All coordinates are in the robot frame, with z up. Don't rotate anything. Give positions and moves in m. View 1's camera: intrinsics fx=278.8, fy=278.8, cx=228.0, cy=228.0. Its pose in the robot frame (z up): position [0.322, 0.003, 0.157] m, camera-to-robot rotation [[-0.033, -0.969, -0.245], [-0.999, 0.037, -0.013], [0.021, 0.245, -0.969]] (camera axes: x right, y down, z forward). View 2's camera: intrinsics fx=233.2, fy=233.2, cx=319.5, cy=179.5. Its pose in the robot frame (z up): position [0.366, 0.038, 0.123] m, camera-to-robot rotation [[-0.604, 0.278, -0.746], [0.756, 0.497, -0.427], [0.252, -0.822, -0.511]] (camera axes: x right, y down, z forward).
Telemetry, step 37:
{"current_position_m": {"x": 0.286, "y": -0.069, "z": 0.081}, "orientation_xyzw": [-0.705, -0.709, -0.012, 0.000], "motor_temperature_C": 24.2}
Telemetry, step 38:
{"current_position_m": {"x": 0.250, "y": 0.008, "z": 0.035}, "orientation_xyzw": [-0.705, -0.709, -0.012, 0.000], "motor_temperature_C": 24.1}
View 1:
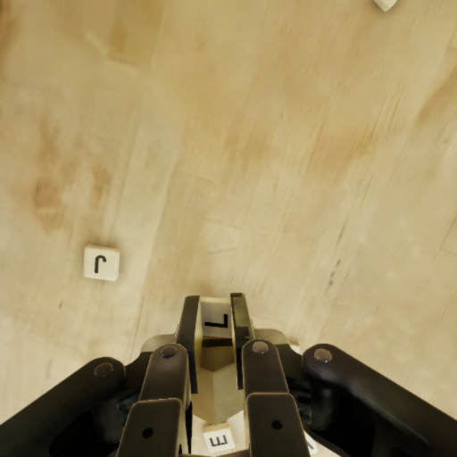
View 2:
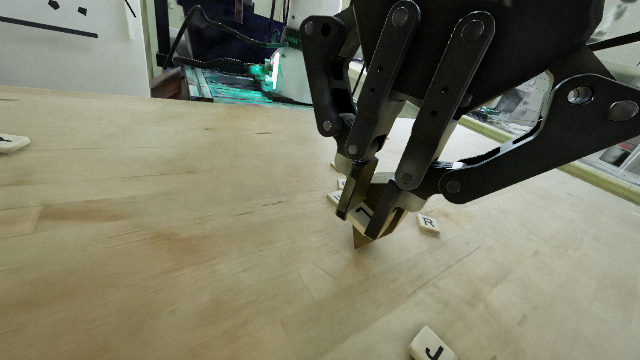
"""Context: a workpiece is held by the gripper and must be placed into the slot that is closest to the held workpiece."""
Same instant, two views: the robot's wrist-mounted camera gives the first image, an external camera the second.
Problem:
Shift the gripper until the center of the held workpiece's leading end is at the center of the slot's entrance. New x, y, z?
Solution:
{"x": 0.249, "y": 0.010, "z": 0.039}
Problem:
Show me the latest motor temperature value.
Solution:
24.1 C
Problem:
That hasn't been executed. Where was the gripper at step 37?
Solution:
{"x": 0.286, "y": -0.069, "z": 0.081}
